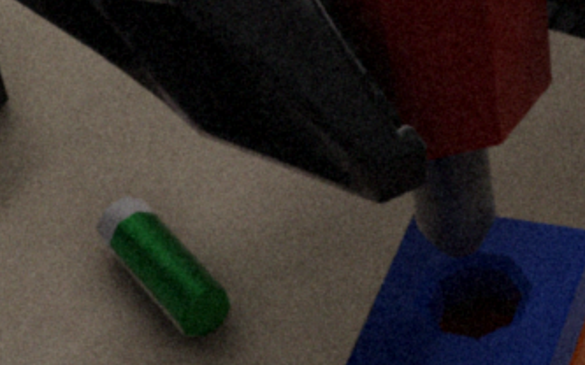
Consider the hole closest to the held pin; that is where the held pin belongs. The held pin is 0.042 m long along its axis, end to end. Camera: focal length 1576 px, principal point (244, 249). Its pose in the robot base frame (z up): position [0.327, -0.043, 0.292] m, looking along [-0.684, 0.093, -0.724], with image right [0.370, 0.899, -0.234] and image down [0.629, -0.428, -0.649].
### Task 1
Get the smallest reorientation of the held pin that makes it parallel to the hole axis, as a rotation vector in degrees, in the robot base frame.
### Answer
[0, -5, 0]
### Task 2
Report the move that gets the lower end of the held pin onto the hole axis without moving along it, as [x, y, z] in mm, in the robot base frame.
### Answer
[0.1, 0.2, 0.0]
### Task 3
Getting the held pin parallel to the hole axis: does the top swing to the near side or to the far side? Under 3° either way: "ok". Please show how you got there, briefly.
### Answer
Lower end at (459, 240)
20 mm back along its center line: (436, 90)
If it were straight, that would be at (425, 77)
The difference has a component of 14.1 px to the near side
At about 8.49 px/mm, that's 14.1 / 8.49 = 1.7 mm
Its top leans asin(1.7 / 20) = 5° that way, so its lower end points to the far side
Answer: far side
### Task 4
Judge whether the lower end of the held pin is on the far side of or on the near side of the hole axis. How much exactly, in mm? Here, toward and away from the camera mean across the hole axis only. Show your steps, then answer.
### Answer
Lower end at (459, 240), hole at (472, 294)
Gap along the axis ≈ 7.7 mm
Pushed straight in, it lands at (470, 294)
Its miss has a component of 0.0 px to the near side
Scale that way ≈ 8.28 px/mm
Offset = 0.0 / 8.28 = 0.0 mm
Answer: 0.0 mm
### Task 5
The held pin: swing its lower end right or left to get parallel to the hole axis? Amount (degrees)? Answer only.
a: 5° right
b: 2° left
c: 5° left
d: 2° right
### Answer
d
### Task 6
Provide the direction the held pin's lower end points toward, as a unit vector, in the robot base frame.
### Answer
[-0.09, 0.00, -1.00]
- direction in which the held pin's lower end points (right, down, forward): [0.20, 0.59, 0.78]
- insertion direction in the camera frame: [0.23, 0.65, 0.72]
